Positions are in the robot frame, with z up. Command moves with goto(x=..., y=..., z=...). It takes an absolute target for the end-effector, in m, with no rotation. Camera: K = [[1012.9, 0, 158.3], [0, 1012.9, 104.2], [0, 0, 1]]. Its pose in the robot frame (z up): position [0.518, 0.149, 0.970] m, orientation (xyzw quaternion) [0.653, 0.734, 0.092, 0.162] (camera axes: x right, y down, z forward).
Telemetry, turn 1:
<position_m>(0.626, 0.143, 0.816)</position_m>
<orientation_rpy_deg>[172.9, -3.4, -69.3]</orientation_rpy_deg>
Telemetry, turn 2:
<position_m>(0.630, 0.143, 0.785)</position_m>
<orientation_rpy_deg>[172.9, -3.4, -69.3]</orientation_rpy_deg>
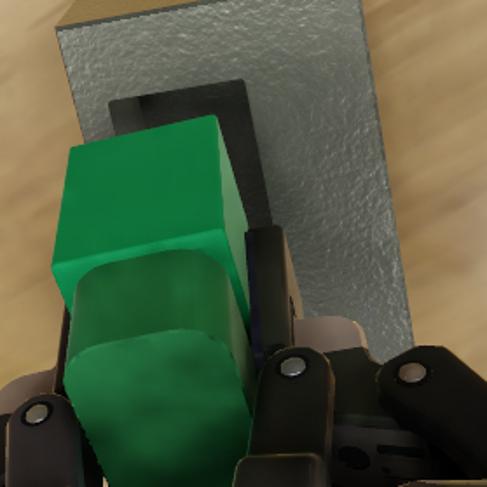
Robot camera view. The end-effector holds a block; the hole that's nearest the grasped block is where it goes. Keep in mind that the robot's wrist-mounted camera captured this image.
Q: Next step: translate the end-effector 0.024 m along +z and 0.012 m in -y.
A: goto(x=0.630, y=0.131, z=0.809)
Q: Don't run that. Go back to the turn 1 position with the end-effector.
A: goto(x=0.626, y=0.143, z=0.816)
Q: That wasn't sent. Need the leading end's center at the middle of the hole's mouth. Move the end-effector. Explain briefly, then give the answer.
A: Now at (0.630, 0.143, 0.785)
Move by (0.003, 0.003, -0.024)
x: 0.630 + 0.003 = 0.633
y: 0.143 + 0.003 = 0.146
z: 0.785 - 0.024 = 0.761
Answer: goto(x=0.633, y=0.146, z=0.761)
